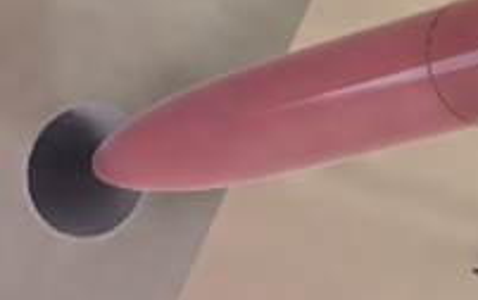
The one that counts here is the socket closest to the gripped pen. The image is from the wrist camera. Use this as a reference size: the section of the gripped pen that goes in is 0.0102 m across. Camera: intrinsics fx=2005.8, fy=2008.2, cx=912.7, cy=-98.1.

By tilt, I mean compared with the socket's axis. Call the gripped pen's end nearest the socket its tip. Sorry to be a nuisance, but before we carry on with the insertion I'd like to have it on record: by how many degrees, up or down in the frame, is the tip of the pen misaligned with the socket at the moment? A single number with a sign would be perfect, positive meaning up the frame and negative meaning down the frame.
-8°
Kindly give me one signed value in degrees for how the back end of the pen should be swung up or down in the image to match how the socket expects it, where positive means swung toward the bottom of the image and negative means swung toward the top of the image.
+8°
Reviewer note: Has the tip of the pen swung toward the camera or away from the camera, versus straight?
The tip has swung 3° away from the camera.
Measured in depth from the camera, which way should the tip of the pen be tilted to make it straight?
Toward the camera
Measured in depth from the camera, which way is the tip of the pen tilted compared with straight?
Away from the camera
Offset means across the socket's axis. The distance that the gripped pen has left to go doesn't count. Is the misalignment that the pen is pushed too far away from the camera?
No
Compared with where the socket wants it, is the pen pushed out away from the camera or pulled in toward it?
Pulled in
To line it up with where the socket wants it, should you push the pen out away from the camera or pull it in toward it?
Push out
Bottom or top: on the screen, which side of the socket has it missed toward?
top
